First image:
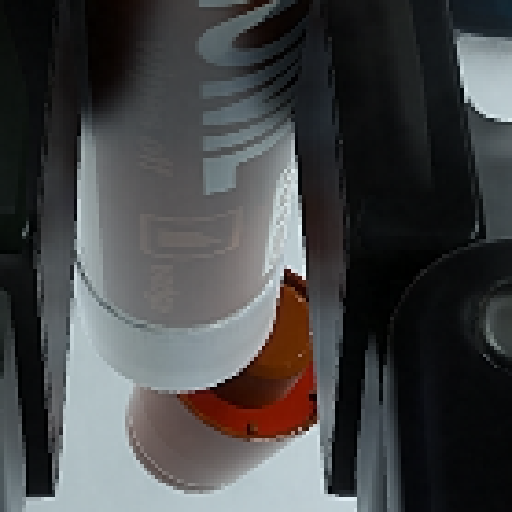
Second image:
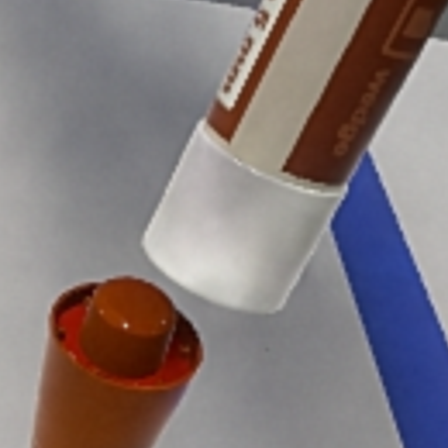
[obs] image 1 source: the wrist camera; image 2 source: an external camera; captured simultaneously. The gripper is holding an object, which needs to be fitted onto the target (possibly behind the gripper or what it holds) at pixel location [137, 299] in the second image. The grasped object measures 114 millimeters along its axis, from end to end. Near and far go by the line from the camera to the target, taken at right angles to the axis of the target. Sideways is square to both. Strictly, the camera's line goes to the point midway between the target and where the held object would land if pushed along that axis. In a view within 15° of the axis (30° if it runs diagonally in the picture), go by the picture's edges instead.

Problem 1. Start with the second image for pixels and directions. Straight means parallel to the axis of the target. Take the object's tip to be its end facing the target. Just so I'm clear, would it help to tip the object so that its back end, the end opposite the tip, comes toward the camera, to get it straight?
Yes
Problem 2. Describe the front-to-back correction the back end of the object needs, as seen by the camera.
Leaning toward the camera
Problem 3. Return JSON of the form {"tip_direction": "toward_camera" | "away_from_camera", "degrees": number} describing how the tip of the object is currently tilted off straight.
{"tip_direction": "toward_camera", "degrees": 13}
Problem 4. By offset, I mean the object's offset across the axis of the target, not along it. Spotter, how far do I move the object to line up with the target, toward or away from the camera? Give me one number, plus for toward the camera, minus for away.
+6.8 mm
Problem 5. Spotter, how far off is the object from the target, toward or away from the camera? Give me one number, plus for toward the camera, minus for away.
-6.8 mm
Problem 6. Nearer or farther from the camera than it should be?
farther
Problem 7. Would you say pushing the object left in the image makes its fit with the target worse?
No
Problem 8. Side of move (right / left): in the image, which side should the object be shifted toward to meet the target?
Left
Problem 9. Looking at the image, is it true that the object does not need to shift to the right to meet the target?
Yes
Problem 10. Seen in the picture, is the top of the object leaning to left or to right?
right
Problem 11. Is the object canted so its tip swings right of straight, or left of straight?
Left
